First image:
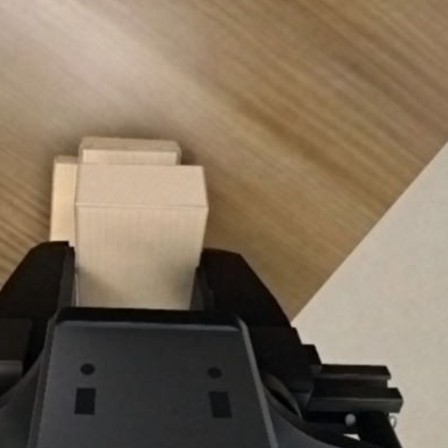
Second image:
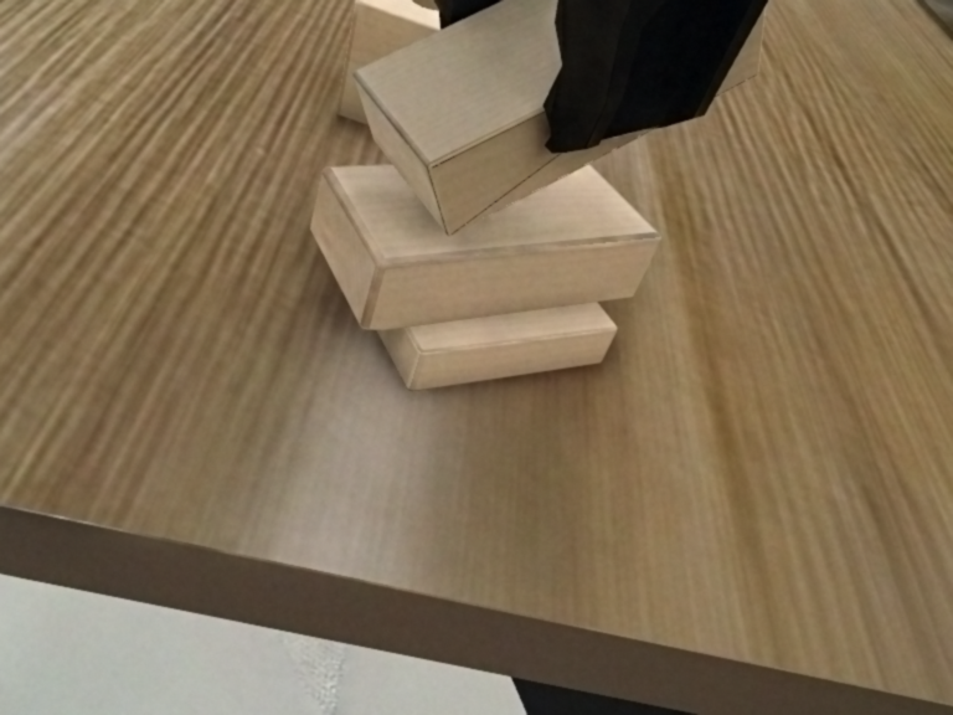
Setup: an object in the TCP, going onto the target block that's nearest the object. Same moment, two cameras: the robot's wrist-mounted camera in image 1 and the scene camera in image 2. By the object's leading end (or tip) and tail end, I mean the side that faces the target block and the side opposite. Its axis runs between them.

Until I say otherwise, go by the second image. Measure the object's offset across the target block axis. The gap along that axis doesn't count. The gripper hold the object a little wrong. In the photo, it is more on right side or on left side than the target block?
Right side
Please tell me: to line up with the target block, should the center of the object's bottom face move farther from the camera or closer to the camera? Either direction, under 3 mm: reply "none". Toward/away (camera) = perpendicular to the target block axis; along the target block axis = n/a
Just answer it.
none
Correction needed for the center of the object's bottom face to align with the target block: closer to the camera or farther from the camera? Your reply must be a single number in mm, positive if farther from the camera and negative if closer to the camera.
-2
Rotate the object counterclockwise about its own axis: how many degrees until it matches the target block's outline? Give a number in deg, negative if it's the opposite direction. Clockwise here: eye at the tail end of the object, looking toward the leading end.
-1
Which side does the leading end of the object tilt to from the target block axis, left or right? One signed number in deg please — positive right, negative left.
+20
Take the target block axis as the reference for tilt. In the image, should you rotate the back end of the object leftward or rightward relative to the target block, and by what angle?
Rightward, 20°
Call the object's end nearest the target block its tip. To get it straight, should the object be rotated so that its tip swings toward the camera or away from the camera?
Toward the camera
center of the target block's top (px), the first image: [125, 247]
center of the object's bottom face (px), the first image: [135, 252]
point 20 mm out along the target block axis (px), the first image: [125, 270]
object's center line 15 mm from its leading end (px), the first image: [135, 295]
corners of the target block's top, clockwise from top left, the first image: [78, 143], [182, 148], [167, 340], [74, 336]
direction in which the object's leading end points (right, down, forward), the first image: [0.01, -0.73, 0.68]
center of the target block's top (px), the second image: [498, 201]
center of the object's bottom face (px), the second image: [562, 109]
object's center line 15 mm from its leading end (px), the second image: [554, 36]
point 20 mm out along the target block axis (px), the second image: [530, 103]
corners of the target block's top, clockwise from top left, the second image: [315, 163], [585, 153], [666, 235], [382, 264]
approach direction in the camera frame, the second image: [-0.26, 0.73, 0.64]
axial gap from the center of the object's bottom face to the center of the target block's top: 20 mm
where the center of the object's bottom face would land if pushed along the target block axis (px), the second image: [528, 206]
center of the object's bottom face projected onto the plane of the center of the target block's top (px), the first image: [133, 230]
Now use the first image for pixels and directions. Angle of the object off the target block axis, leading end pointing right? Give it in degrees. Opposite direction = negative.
+1
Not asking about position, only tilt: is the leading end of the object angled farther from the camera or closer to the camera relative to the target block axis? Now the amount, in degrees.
closer, 28°
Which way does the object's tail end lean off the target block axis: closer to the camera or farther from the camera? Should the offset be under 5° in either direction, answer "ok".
farther
